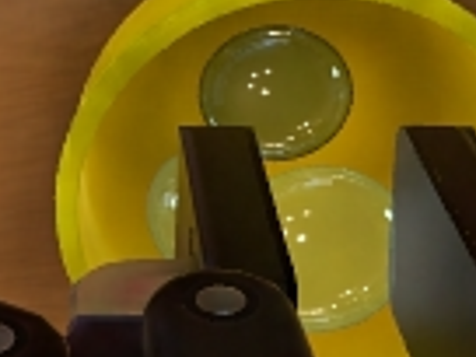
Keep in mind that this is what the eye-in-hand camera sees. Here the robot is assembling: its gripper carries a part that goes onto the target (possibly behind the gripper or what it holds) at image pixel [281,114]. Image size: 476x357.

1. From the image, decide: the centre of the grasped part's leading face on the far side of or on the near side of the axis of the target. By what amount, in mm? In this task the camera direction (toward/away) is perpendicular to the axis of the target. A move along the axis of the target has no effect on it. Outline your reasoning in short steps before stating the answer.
Leading end at [312, 237], target at [281, 114]
Gap along the axis ≈ 35.3 mm
Pushed straight on, it lands at [272, 102]
Its miss has a component of 13.8 px to the near side
Scale that way ≈ 6.89 px/mm
Offset = 13.8 / 6.89 = 2.0 mm
Answer: 2.0 mm to the near side

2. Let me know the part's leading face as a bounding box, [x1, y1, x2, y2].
[221, 159, 404, 311]

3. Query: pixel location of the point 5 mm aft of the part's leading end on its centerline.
[320, 262]

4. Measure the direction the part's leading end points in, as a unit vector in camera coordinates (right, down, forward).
[0.01, -0.44, 0.90]

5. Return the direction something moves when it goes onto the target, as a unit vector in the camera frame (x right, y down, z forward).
[0.02, -0.40, 0.92]

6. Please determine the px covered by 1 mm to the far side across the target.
6.9

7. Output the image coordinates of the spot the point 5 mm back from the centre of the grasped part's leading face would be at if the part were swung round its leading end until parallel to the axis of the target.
[319, 260]
